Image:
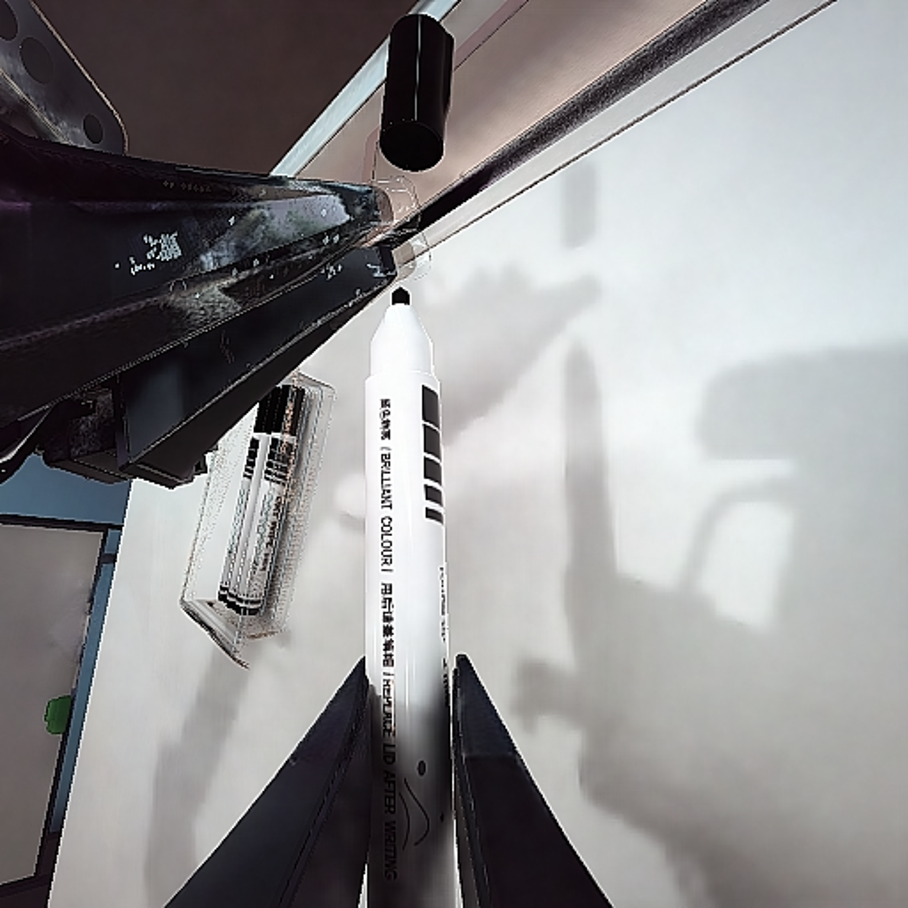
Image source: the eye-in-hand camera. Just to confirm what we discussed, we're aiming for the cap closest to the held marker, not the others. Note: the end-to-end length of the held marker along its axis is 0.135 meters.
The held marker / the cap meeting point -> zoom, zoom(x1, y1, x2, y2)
zoom(160, 60, 610, 510)
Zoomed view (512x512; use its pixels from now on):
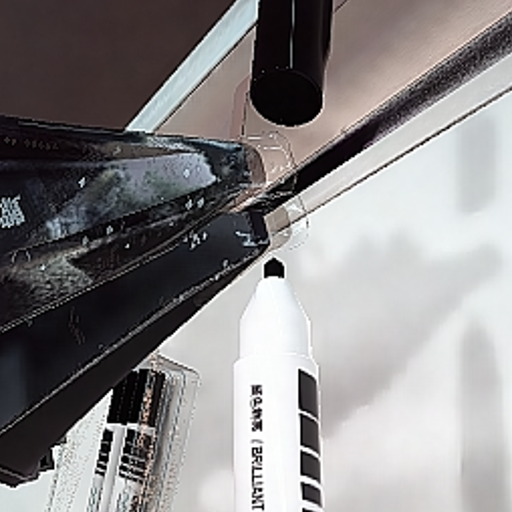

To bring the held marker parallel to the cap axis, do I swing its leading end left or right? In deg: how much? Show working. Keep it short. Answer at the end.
Leading end at (273, 257)
30 mm back along its center line: (276, 403)
If it were straight, that would be at (261, 403)
The difference has a component of 14.8 px right
At about 5.5 px/mm, that's 14.8 / 5.5 = 2.7 mm
Its tail end leans asin(2.7 / 30) = 5° that way, so its leading end points left
Final answer: 5 degrees right

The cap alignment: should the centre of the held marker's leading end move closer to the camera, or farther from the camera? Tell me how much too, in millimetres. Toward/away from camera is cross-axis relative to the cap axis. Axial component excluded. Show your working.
Leading end at (273, 257), cap at (286, 99)
Gap along the axis ≈ 35.2 mm
Pushed straight in, it lands at (285, 107)
Its miss has a component of 8.1 px farther from the camera
Scale that way ≈ 3.81 px/mm
Offset = 8.1 / 3.81 = 2.1 mm
Final answer: 2.1 mm closer
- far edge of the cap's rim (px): (284, 124)
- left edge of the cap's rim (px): (253, 94)
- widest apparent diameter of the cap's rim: 67 px
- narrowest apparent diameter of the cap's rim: 52 px
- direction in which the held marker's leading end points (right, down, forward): [-0.04, -0.97, 0.23]
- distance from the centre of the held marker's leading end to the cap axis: 2.1 mm
